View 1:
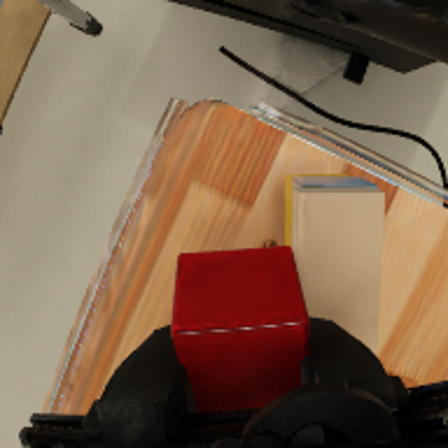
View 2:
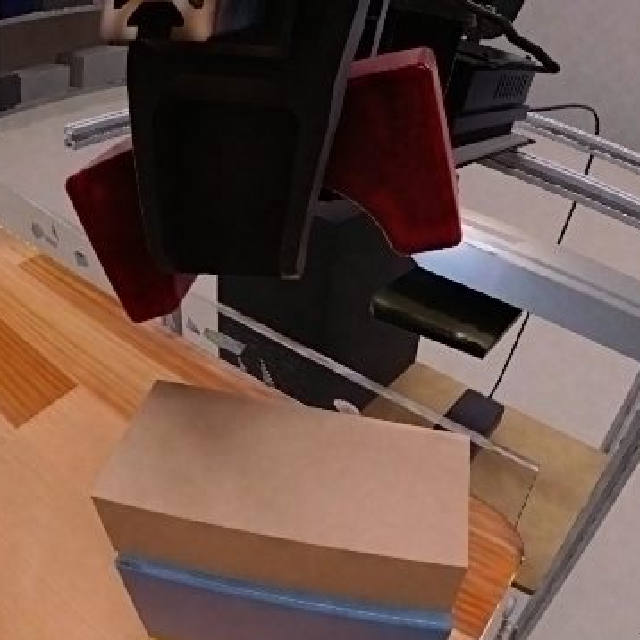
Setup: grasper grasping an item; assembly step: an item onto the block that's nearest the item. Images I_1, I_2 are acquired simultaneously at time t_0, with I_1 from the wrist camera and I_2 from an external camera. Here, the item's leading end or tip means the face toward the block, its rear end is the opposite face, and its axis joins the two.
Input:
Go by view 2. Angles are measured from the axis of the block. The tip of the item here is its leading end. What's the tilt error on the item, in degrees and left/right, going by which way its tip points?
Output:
22° right
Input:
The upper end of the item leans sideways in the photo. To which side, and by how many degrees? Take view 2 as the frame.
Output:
Left, 22°
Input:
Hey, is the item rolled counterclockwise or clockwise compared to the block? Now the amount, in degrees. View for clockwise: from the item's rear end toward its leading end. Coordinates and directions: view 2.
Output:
Counterclockwise, 5 deg
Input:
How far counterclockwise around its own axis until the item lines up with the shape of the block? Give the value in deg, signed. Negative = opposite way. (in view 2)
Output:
-5
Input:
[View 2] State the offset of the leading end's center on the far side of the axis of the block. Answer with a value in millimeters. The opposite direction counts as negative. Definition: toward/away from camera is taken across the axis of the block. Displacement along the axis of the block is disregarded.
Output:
33
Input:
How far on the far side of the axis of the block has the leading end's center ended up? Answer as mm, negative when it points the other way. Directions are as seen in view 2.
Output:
33
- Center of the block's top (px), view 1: (340, 280)
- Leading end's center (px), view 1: (244, 329)
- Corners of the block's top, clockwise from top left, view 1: (298, 192), (386, 191), (376, 358), (294, 363)
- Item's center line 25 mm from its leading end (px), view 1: (248, 395)
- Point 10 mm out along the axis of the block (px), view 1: (346, 290)
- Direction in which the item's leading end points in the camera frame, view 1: [-0.08, -0.45, 0.89]
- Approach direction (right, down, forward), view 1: [-0.06, -0.07, 1.00]
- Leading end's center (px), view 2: (297, 248)
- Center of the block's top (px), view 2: (288, 463)
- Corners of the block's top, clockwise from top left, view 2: (156, 376), (471, 434), (470, 569), (86, 495)
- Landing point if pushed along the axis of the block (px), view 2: (290, 341)
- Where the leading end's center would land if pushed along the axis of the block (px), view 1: (243, 305)
